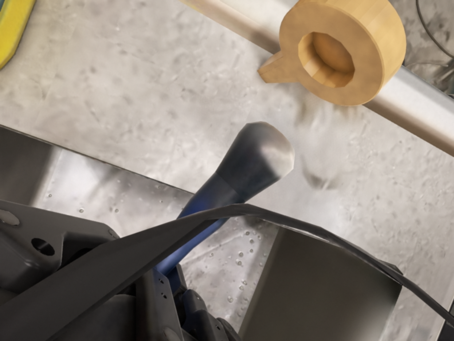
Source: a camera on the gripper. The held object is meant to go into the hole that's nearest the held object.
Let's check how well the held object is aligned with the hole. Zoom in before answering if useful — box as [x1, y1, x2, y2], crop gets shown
[120, 0, 390, 270]
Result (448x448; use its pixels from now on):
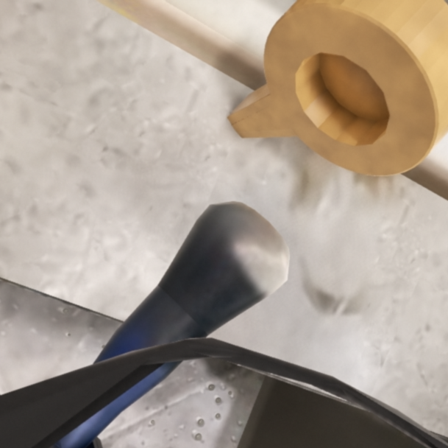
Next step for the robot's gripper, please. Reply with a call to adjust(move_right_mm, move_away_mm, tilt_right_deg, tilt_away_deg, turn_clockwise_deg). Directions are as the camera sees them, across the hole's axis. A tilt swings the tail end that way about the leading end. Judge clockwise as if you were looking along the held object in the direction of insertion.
adjust(-10.5, -4.4, 2, -2, 0)
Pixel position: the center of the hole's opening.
[338, 102]
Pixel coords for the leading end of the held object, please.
[259, 230]
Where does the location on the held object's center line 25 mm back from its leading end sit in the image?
[212, 278]
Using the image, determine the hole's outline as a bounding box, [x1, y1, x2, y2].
[295, 52, 389, 145]
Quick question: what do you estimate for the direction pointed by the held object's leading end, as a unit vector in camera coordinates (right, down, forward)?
[0.70, -0.71, 0.06]
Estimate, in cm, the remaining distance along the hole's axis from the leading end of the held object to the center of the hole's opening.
5.5 cm
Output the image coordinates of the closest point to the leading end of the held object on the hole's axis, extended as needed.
[241, 207]
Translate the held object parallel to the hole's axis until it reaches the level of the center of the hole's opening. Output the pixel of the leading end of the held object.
[354, 127]
